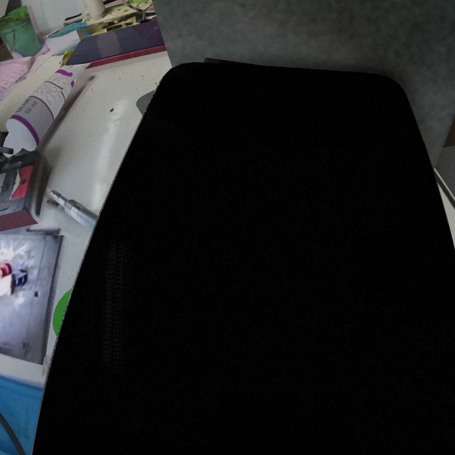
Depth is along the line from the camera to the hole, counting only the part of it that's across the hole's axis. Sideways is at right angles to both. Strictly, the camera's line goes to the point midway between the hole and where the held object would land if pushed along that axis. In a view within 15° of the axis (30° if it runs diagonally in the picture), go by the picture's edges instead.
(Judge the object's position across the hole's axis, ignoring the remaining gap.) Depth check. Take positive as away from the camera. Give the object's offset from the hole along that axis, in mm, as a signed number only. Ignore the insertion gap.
-10

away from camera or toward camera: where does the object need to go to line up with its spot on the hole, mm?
away from camera, 10 mm

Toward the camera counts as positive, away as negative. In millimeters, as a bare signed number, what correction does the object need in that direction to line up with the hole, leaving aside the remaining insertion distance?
-10

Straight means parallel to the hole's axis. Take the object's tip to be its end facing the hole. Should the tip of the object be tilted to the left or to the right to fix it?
The tip should be tilted to the right.

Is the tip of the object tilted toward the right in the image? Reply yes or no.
no

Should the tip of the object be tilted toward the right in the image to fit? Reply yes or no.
yes

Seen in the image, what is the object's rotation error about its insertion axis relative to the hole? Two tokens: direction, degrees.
clockwise 8

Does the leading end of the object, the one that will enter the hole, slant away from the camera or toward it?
away

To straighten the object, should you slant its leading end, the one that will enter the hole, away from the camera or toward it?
toward

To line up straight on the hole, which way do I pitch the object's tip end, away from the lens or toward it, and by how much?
Toward the lens, 8°
